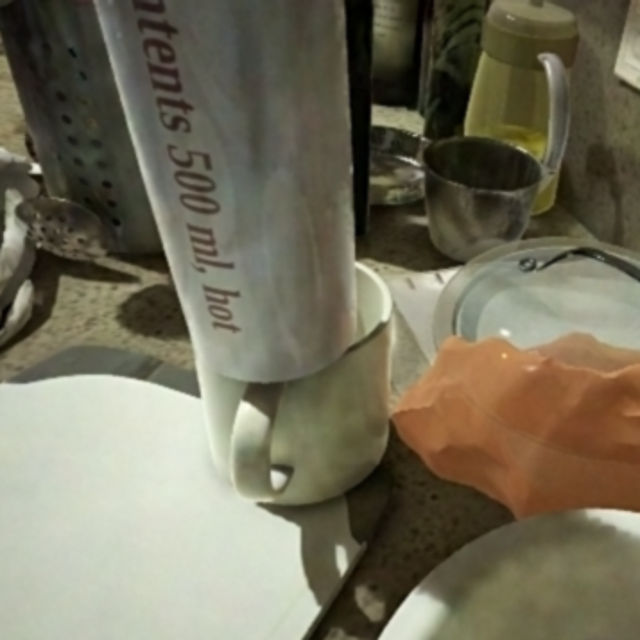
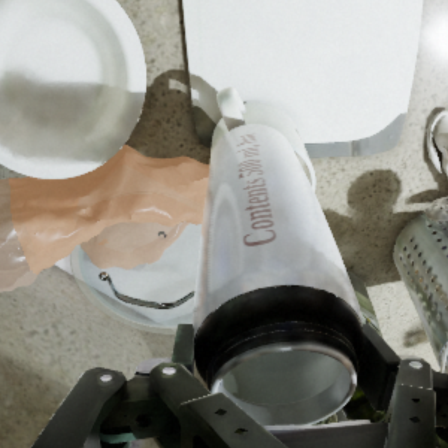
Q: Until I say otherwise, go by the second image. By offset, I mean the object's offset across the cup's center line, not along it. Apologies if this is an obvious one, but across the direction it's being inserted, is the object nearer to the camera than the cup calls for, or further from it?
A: nearer
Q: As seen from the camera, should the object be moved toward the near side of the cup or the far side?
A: far
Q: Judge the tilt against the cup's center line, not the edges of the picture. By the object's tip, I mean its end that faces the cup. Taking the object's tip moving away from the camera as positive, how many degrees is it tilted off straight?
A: 4°
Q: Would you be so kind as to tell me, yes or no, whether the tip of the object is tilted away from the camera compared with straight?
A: Yes
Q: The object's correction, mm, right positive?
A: 5.1 mm
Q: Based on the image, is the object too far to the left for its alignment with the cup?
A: Yes
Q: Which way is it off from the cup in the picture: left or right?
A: Left
